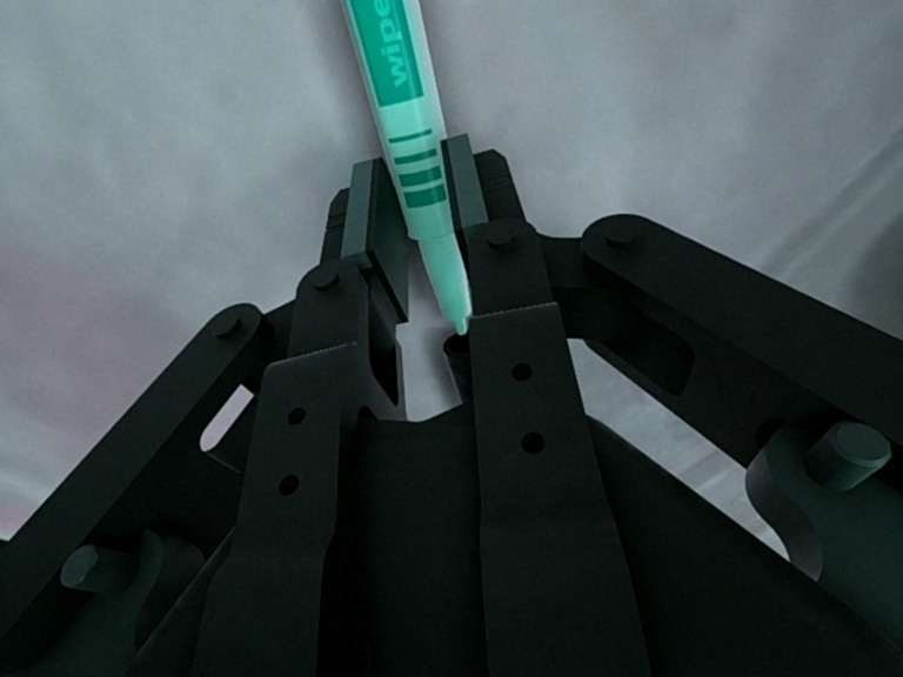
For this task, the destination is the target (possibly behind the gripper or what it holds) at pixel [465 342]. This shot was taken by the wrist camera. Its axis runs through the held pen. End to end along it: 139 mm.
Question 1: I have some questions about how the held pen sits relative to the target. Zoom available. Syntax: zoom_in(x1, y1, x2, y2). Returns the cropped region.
zoom_in(390, 240, 550, 400)
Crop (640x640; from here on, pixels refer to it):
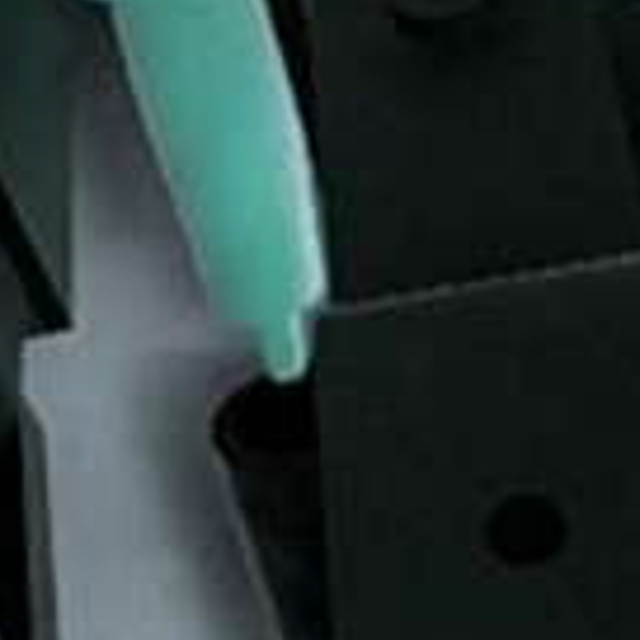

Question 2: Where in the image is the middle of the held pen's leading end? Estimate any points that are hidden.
(288, 375)

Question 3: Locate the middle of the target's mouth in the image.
(301, 411)

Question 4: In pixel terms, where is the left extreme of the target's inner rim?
(231, 429)

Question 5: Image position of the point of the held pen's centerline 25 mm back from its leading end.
(221, 103)

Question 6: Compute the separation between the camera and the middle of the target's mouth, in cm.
14.9 cm

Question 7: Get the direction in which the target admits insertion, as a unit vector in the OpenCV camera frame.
[0.22, 0.81, 0.54]

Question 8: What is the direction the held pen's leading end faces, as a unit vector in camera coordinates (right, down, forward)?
[0.21, 0.81, 0.55]

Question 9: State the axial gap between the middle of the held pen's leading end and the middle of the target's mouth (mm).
5.1 mm

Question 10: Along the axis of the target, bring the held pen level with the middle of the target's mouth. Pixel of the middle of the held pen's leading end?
(301, 425)

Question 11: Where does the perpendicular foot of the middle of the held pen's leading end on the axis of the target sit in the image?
(288, 362)

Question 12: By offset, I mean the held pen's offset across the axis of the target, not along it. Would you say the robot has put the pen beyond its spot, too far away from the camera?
No

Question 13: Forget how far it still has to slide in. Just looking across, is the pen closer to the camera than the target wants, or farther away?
closer

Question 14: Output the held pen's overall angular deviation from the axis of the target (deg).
1.1°
